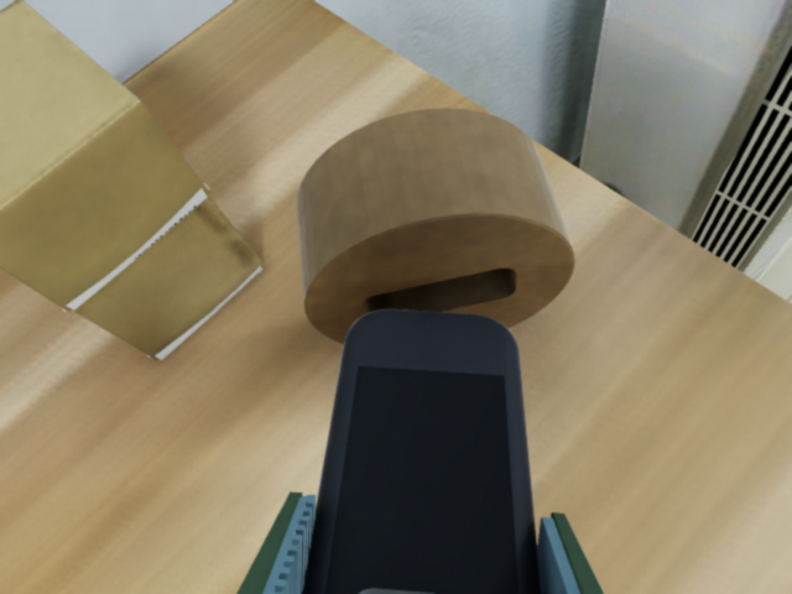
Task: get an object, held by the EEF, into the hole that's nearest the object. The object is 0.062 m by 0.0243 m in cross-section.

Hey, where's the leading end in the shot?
(431, 325)
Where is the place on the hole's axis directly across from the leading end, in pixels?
(449, 342)
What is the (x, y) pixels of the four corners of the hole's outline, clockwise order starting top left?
(358, 298), (516, 264), (516, 295), (372, 326)
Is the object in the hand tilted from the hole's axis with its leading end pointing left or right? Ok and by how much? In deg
Right, 10°
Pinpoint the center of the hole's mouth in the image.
(440, 297)
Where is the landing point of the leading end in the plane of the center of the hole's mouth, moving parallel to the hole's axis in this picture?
(422, 277)
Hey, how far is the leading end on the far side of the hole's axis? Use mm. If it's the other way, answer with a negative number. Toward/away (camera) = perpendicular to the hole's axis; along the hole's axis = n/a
-19.4
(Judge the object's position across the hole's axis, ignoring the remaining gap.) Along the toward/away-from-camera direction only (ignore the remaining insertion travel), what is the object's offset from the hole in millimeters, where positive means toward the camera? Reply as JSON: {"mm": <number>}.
{"mm": 19.4}
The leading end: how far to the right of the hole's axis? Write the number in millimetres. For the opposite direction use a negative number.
-5.6
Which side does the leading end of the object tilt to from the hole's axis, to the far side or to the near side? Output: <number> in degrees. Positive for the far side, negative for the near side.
17
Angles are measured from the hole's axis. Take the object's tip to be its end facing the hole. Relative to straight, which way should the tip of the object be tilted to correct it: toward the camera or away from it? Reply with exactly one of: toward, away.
toward
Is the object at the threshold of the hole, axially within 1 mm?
No
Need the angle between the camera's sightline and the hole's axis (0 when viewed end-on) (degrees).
63°
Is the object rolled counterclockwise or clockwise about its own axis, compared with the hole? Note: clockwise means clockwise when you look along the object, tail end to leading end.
Clockwise
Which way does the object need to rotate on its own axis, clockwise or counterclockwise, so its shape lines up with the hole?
Counterclockwise
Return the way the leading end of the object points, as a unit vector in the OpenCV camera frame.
[0.07, -0.72, 0.69]
